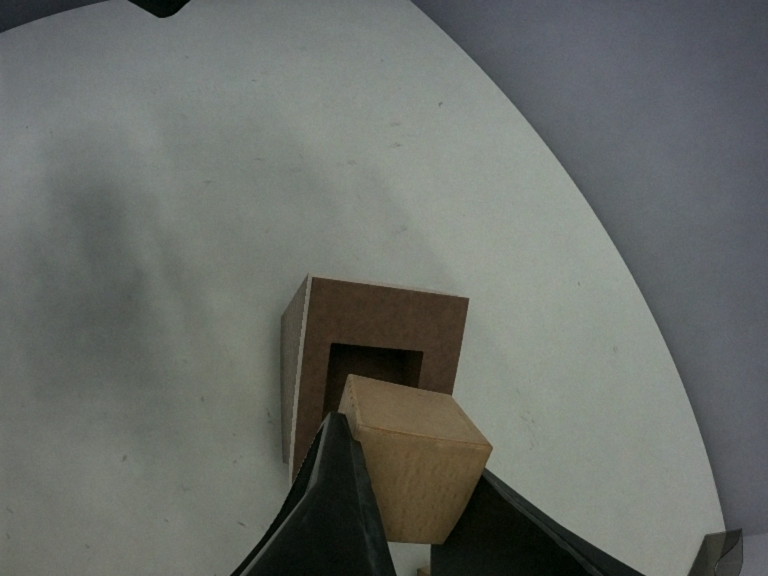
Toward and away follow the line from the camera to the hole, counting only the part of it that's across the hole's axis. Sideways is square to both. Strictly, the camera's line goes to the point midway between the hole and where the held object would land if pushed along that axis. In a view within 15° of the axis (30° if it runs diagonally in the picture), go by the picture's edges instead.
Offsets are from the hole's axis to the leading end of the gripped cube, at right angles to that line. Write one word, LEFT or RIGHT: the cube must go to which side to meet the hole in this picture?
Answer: RIGHT

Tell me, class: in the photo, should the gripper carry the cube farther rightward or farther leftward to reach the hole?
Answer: It should carry it farther rightward.

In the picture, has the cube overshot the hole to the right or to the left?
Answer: It has overshot to the left.

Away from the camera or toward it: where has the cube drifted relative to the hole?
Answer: Away from it

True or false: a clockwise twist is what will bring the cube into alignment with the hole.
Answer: False

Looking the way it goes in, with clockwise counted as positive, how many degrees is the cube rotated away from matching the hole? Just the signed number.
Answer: +7

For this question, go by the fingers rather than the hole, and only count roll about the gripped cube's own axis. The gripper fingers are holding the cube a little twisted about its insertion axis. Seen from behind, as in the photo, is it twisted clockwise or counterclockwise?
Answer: Counterclockwise

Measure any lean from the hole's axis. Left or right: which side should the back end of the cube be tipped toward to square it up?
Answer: Right
